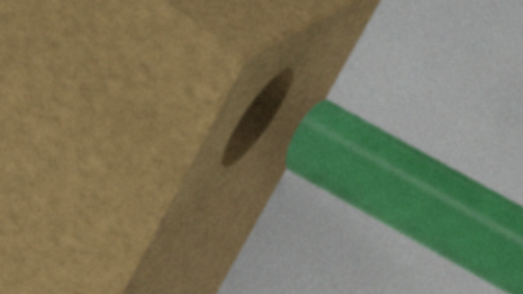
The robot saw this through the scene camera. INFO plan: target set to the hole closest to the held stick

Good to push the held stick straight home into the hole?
No. Swing the held stick's rear end 5 degrees down in the image and 9 degrees away from the camera, pivoting on its leading end. Shift the held stick 1.5 mm down in the image and 2.3 mm away from the camera. Then guide it straight in.

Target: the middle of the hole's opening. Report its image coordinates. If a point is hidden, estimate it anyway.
(257, 117)

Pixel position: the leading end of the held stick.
(309, 135)

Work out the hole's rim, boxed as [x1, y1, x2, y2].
[221, 68, 293, 166]

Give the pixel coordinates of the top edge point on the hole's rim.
(292, 68)

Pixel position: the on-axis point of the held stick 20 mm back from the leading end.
(479, 232)

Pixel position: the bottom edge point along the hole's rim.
(223, 166)

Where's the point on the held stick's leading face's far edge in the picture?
(320, 143)

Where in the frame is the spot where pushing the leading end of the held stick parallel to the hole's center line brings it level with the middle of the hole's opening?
(262, 102)

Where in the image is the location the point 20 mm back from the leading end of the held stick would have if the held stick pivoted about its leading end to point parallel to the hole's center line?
(473, 252)
